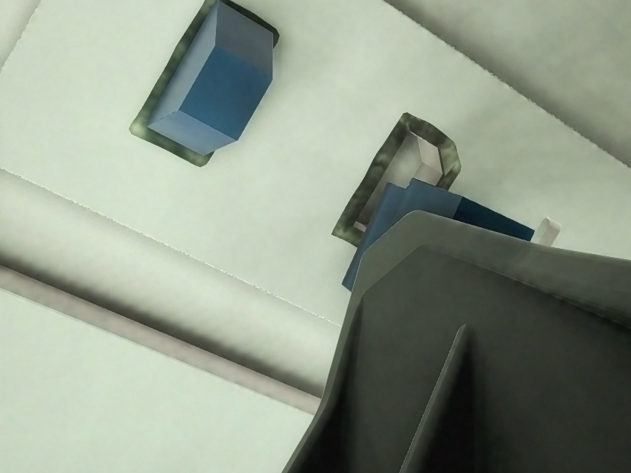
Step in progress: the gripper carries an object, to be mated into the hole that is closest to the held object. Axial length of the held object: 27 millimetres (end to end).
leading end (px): (388, 243)
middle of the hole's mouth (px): (404, 192)
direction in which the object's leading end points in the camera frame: [-0.38, -0.16, 0.91]
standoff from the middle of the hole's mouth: 9 mm
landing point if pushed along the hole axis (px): (370, 227)
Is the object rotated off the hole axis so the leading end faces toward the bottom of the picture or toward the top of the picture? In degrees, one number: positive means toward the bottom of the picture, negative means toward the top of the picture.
5.1
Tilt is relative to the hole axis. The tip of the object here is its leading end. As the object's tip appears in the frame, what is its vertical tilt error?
Tip tilted down
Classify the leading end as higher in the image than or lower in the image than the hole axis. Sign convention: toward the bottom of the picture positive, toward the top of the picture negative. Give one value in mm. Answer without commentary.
5
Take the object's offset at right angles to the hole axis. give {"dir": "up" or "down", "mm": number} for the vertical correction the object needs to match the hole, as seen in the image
{"dir": "up", "mm": 5}
